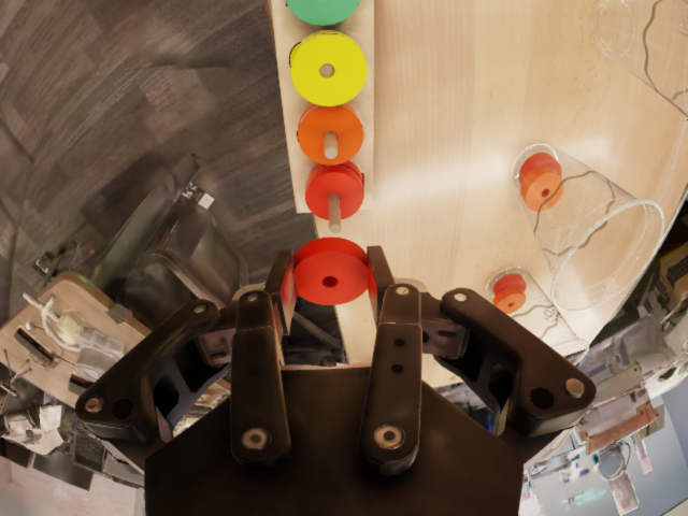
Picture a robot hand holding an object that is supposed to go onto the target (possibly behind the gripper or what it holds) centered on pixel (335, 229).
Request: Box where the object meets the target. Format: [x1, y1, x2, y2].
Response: [280, 220, 410, 350]
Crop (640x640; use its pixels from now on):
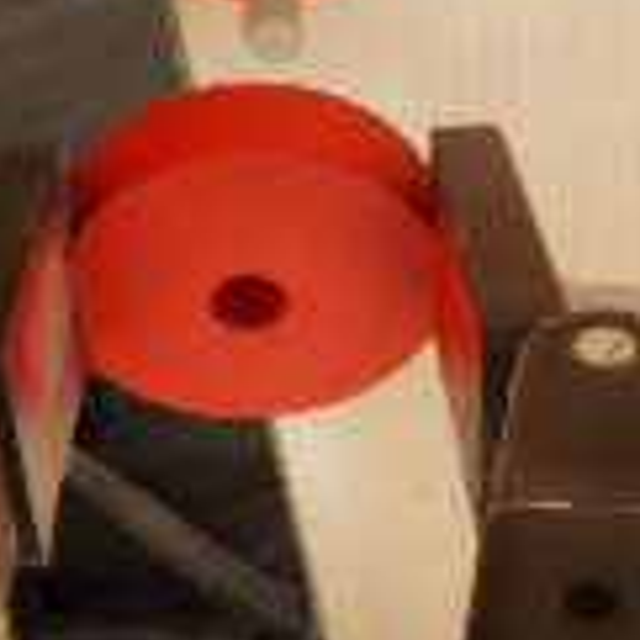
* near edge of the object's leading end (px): (242, 78)
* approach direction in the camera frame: [-0.06, -0.69, 0.72]
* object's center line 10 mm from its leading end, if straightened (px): (255, 298)
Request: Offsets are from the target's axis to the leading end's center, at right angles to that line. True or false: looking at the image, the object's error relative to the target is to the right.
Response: False
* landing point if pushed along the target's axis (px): (243, 34)
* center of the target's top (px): (275, 44)
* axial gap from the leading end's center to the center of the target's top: 29.6 mm
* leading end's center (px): (251, 222)
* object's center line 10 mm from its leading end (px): (254, 298)
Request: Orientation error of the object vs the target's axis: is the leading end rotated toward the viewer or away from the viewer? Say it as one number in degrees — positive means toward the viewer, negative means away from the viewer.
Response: +0.1
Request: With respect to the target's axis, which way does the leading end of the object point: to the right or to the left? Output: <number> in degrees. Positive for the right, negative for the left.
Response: +0.5
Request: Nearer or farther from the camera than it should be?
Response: nearer
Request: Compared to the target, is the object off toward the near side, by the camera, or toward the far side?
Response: Toward the near side, 1.6 mm.
